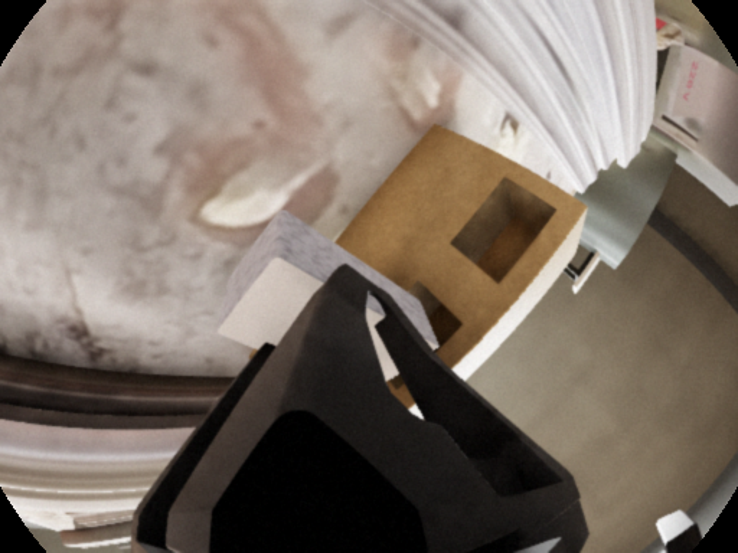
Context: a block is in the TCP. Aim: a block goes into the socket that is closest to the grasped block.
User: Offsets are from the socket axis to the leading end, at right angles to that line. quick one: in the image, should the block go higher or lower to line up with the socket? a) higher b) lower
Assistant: a
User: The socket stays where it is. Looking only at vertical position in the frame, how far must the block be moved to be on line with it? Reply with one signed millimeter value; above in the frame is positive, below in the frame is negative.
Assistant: +4.5 mm
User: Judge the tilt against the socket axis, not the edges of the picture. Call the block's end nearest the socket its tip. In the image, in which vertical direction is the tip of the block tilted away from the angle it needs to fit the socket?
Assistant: Down
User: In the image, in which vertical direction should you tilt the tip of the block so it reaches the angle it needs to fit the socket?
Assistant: Up
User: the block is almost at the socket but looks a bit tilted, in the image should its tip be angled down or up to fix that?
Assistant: its tip should be angled up.
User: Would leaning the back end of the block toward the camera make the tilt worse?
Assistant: No
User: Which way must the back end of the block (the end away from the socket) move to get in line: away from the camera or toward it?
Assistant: Toward it
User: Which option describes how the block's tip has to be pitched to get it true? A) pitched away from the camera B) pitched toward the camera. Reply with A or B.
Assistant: A
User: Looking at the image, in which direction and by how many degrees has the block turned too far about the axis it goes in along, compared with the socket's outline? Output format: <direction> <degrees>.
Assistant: clockwise 12.9
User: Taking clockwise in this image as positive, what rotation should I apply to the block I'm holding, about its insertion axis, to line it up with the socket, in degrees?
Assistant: -12.9°
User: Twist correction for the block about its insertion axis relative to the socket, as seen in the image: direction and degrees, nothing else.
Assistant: counterclockwise 12.9°
